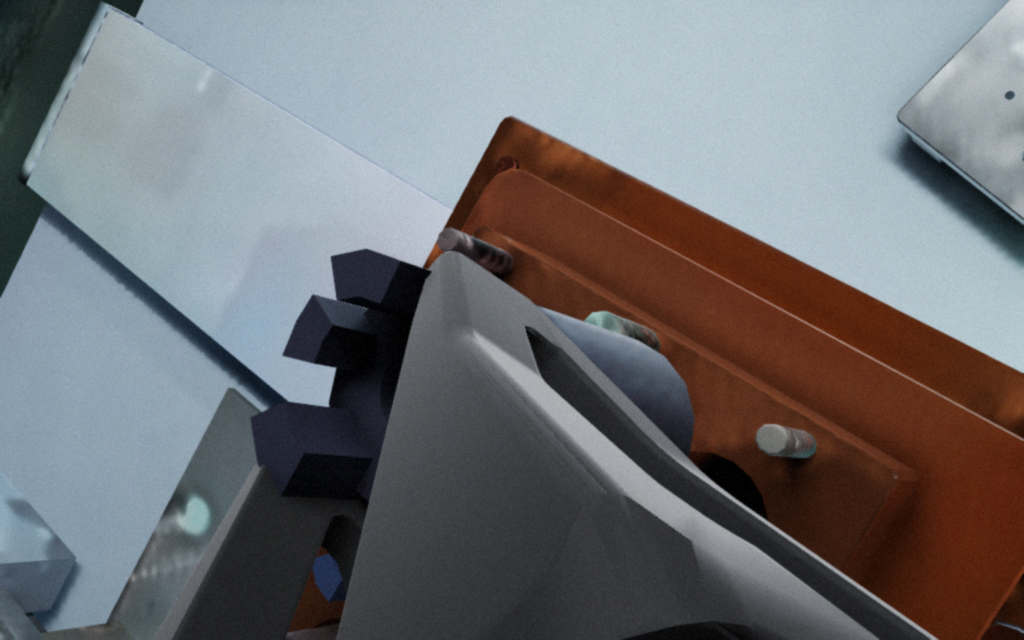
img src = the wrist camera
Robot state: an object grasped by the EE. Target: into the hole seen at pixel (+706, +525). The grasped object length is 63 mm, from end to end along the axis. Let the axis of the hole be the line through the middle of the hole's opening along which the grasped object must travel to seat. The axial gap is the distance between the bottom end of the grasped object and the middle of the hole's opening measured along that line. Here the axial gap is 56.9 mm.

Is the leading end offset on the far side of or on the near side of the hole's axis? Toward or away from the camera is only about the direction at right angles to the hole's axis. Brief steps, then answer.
Leading end at [613, 428], hole at [706, 525]
Gap along the axis ≈ 56.9 mm
Pushed straight in, it lands at [717, 442]
Its miss has a component of 13.2 px to the near side
Scale that way ≈ 4.64 px/mm
Offset = 13.2 / 4.64 = 2.8 mm
Answer: near side

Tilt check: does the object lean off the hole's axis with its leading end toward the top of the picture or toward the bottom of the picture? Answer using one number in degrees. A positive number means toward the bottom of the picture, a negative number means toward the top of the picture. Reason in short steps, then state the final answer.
Leading end at [613, 428]
50 mm back along its center line: [416, 396]
If it were straight, that would be at [445, 407]
The difference has a component of 12.8 px toward the top of the picture
At about 8.58 px/mm, that's 12.8 / 8.58 = 1.5 mm
Its back end leans asin(1.5 / 50) = 2° that way, so its leading end points toward the bottom of the picture
Answer: 2

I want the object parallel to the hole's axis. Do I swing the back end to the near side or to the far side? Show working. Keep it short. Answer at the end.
If it were straight, the object would be seen about 23° from end-on
It's seen about 28° from end-on
Its back end leans 28 - 23 = 5° to the far side, so its leading end points to the near side
Answer: near side

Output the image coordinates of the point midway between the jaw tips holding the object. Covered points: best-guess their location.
[402, 362]

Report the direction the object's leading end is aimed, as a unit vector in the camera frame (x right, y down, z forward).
[0.55, 0.17, 0.82]

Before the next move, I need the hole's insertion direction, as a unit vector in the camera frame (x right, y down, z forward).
[0.48, 0.15, 0.87]

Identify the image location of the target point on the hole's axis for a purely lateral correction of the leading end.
[598, 538]
